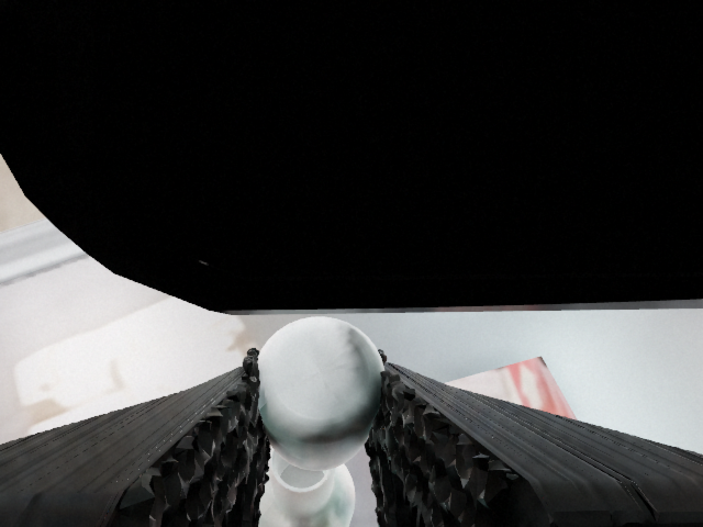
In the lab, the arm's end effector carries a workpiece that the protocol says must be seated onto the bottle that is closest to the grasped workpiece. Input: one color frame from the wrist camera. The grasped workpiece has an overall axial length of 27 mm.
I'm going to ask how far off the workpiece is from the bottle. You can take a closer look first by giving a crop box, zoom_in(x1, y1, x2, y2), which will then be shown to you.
zoom_in(160, 217, 470, 527)
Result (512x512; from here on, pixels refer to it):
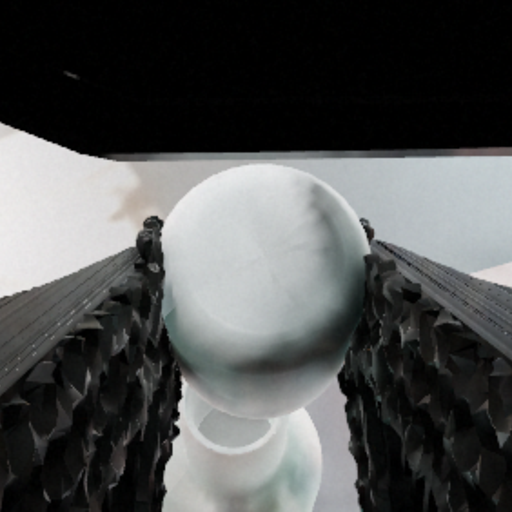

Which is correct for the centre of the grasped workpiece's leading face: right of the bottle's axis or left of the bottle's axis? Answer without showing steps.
right

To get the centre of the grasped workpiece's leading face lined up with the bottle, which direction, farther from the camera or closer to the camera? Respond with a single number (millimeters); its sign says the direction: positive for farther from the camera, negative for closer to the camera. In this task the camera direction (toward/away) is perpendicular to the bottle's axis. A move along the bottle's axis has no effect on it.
2.0

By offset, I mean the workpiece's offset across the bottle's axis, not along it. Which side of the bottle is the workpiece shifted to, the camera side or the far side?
The camera side, 2.0 mm.

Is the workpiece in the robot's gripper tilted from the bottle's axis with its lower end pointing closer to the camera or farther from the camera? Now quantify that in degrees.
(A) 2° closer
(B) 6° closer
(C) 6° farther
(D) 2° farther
C

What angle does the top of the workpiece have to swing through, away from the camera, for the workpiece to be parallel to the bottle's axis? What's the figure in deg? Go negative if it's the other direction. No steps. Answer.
6
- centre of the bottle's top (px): (234, 401)
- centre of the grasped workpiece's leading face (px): (260, 324)
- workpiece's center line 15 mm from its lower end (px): (262, 290)
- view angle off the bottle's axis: 17°
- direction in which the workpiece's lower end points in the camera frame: [-0.07, 0.50, 0.86]
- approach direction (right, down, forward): [-0.07, 0.59, 0.80]
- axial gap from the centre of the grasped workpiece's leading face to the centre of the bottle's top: 39.1 mm
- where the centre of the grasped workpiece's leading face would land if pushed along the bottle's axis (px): (254, 413)
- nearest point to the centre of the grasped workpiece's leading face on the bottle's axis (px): (234, 309)
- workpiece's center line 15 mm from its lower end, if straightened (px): (263, 276)
